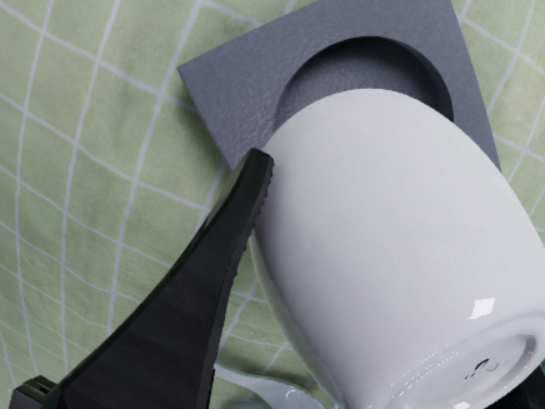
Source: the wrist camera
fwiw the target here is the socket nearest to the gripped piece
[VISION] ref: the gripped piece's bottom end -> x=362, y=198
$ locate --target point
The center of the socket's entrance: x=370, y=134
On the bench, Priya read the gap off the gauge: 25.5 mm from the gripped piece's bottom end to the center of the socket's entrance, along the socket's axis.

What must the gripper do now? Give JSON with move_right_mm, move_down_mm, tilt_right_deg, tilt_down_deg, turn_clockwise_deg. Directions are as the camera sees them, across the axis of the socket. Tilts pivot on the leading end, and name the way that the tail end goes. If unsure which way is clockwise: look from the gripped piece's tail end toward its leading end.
{"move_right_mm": 9.2, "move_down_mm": -14.4, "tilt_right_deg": -2, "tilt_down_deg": 0, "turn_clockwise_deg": 0}

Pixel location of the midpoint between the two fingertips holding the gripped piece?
x=379, y=219

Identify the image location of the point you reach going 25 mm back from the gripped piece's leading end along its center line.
x=386, y=239

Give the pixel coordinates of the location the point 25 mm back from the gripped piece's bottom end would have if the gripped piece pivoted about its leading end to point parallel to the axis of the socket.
x=383, y=239

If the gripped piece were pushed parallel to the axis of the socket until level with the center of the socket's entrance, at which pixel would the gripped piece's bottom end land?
x=347, y=168
